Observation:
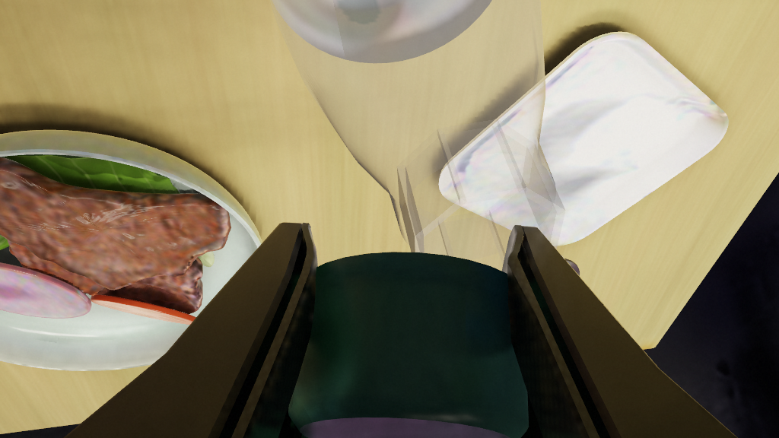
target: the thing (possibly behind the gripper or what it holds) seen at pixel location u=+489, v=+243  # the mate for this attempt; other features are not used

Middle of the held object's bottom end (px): (412, 300)
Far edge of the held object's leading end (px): (434, 336)
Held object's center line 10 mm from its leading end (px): (409, 371)
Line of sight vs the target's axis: 55°
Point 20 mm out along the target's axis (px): (528, 356)
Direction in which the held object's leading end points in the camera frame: [0.06, -0.88, 0.47]
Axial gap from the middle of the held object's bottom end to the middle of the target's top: 0.0104 m
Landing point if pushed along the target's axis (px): (399, 242)
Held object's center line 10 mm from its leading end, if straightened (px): (427, 364)

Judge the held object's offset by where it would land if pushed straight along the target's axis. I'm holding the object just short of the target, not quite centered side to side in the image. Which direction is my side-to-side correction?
Rightward.

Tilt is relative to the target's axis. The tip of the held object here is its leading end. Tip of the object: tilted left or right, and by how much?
Right by 16°

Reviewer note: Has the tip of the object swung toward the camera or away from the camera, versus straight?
The tip has swung 10° toward the camera.

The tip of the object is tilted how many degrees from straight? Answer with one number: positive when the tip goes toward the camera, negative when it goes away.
+10°

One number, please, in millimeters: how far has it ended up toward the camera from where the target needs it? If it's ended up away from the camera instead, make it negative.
+6.3 mm

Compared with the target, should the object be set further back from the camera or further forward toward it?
Further back
